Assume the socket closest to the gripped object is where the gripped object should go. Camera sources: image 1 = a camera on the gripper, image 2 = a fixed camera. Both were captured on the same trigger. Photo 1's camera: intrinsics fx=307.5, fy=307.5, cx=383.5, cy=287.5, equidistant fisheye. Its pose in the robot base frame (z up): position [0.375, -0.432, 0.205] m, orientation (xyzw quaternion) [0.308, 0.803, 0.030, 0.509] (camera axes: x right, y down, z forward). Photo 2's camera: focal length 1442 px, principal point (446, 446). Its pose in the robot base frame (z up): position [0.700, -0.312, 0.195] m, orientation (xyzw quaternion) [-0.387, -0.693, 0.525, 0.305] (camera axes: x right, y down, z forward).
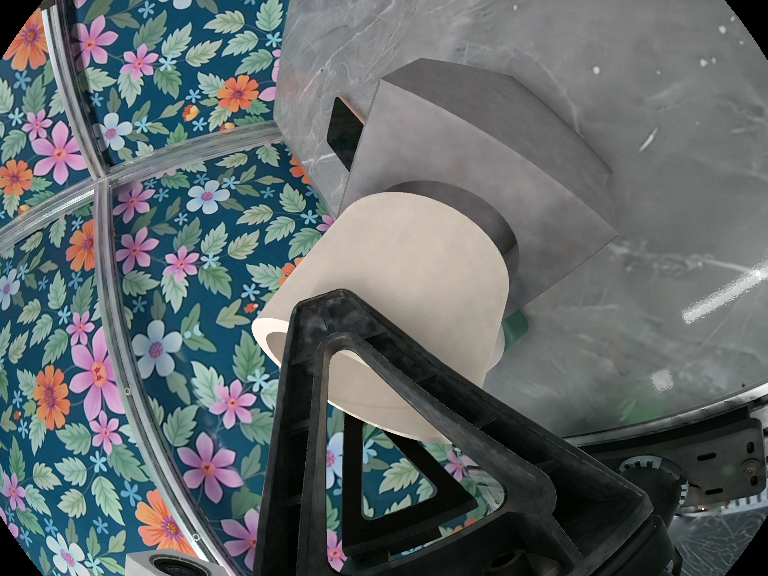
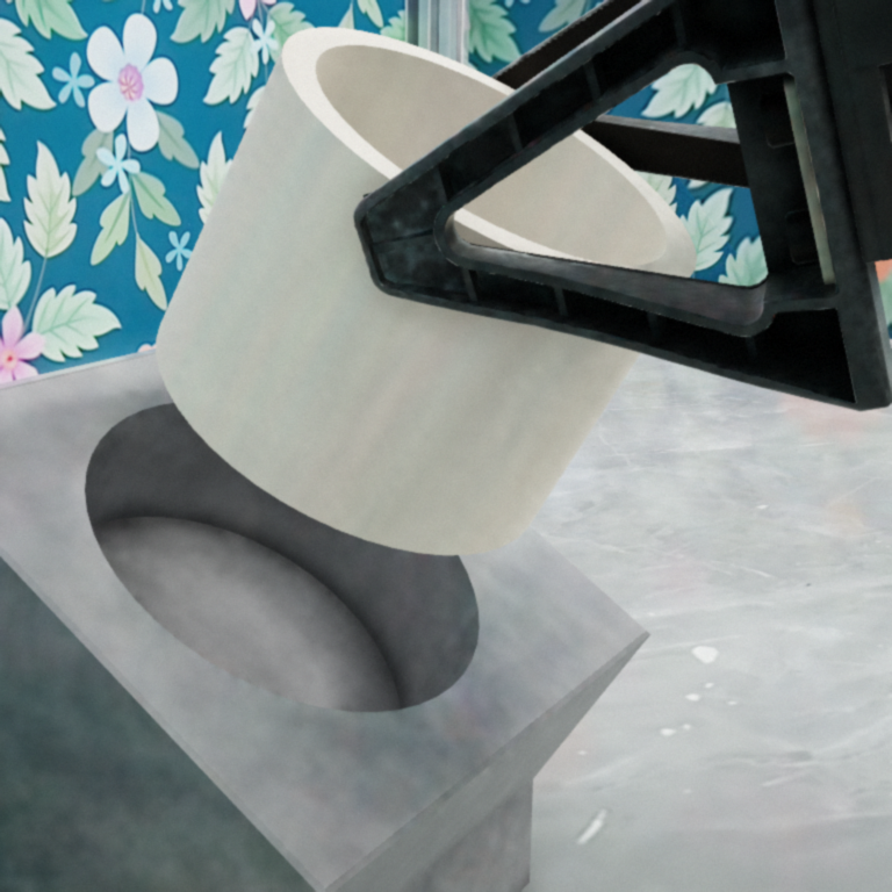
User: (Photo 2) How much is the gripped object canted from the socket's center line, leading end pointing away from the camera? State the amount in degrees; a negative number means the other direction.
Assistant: -0.9
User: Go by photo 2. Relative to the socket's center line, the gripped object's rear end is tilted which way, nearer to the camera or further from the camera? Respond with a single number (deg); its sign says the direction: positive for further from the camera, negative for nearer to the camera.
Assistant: 0.9
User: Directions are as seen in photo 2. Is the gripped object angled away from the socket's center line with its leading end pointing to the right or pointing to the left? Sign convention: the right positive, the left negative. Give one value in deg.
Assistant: 2.2
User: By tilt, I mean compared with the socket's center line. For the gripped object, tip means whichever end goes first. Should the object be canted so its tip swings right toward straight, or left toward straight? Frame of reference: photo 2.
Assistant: Left
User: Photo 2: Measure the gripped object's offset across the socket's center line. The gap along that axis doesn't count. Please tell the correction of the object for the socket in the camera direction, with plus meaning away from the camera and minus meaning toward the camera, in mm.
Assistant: -11.2 mm
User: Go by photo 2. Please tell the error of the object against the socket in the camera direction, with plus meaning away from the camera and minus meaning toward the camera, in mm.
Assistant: +11.2 mm
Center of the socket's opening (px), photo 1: (437, 251)
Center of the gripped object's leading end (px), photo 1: (416, 272)
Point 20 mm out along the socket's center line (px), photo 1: (425, 280)
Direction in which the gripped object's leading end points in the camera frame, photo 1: [0.43, -0.72, 0.55]
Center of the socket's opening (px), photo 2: (292, 543)
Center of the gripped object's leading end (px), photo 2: (355, 410)
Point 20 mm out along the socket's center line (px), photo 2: (337, 468)
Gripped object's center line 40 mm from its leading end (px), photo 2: (448, 238)
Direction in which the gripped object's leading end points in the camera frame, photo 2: [-0.45, 0.76, 0.47]
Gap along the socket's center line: 26.3 mm
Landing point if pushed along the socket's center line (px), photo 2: (296, 508)
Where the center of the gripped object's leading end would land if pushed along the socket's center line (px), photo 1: (433, 234)
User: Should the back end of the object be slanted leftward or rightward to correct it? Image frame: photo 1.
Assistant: It should be slanted rightward.
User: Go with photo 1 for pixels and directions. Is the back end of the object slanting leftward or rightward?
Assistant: It slants leftward.
